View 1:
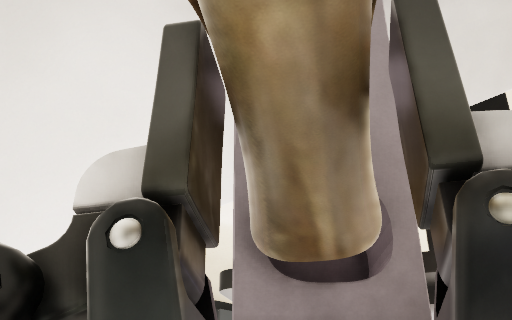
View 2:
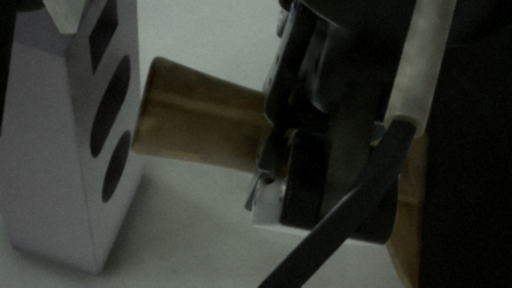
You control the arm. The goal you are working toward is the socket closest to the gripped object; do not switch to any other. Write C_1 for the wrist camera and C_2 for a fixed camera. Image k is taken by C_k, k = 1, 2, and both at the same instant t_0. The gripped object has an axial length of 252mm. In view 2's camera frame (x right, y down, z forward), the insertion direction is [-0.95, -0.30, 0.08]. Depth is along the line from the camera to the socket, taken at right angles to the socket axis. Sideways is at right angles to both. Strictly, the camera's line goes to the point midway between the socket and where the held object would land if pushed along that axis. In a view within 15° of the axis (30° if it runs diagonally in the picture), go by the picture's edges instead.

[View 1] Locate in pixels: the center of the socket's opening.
x=327, y=230
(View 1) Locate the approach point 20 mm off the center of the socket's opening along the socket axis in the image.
x=338, y=202
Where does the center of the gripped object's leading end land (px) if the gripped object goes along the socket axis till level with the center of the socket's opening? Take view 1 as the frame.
x=311, y=229
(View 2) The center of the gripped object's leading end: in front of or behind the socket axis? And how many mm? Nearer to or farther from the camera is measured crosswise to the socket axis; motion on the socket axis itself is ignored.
Behind, 2 mm
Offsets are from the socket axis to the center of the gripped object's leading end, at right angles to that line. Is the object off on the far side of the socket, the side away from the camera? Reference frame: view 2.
Yes
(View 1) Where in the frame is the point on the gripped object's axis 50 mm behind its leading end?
x=296, y=82
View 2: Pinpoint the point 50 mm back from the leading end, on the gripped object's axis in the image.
x=283, y=139
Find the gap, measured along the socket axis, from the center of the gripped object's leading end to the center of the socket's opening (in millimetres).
9 mm
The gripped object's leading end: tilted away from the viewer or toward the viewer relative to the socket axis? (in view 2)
Toward
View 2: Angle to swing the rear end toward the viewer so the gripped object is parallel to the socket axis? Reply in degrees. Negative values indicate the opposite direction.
+13
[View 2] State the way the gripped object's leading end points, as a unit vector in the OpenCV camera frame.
[-0.96, -0.24, -0.14]
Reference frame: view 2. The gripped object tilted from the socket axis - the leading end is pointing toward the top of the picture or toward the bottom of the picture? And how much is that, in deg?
Down, 4°
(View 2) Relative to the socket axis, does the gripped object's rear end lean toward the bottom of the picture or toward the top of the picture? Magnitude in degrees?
Up, 4°
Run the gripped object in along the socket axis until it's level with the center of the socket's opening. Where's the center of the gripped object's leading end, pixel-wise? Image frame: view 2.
x=116, y=96
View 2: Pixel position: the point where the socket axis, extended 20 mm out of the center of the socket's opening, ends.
x=167, y=124
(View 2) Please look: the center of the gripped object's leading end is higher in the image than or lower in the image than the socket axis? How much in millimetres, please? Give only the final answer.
Higher, 4 mm
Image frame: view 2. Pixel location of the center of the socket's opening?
x=111, y=106
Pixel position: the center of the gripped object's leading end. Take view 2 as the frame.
x=141, y=104
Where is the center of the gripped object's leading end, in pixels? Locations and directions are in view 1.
x=315, y=218
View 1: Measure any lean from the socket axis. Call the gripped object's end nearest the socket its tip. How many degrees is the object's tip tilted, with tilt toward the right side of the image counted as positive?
12°
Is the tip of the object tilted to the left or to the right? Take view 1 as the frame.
The tip is tilted to the right.
